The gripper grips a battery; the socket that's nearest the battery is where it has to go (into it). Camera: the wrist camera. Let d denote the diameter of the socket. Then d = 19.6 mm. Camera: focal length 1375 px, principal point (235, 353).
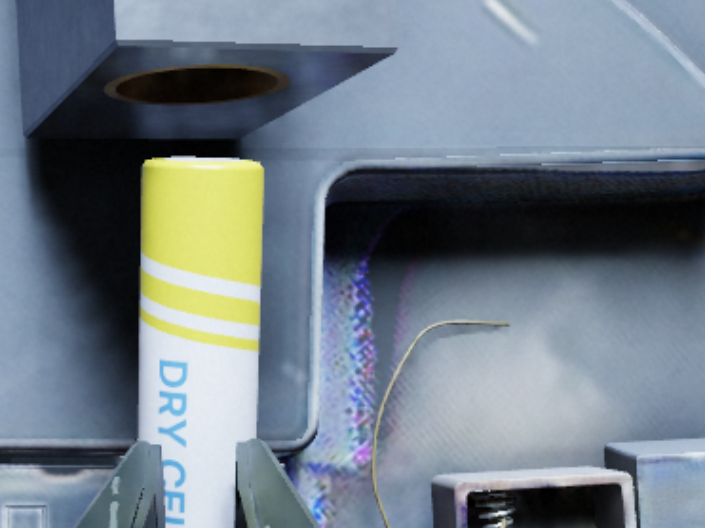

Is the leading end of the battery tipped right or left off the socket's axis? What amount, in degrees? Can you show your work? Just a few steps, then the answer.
Leading end at (203, 158)
30 mm back along its center line: (197, 414)
If it were straight, that would be at (217, 420)
The difference has a component of 19.6 px left
At about 8.62 px/mm, that's 19.6 / 8.62 = 2.3 mm
Its rear end leans asin(2.3 / 30) = 4° that way, so its leading end points right
Final answer: Right, 4°

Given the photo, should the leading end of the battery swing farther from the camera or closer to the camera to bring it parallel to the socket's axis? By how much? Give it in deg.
Farther, 11°

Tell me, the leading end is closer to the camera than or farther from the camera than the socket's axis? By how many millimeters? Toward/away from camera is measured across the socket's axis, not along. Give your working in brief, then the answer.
Leading end at (203, 158), socket at (197, 86)
Gap along the axis ≈ 10.1 mm
Pushed straight in, it lands at (198, 70)
Its miss has a component of 15.5 px closer to the camera
Scale that way ≈ 1.86 px/mm
Offset = 15.5 / 1.86 = 8.3 mm
Final answer: Closer, 8.3 mm

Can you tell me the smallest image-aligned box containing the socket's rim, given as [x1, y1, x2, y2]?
[116, 67, 278, 103]

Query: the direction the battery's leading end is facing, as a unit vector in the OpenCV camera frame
[0.03, -0.99, -0.17]

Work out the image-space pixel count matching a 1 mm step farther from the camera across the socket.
1.8
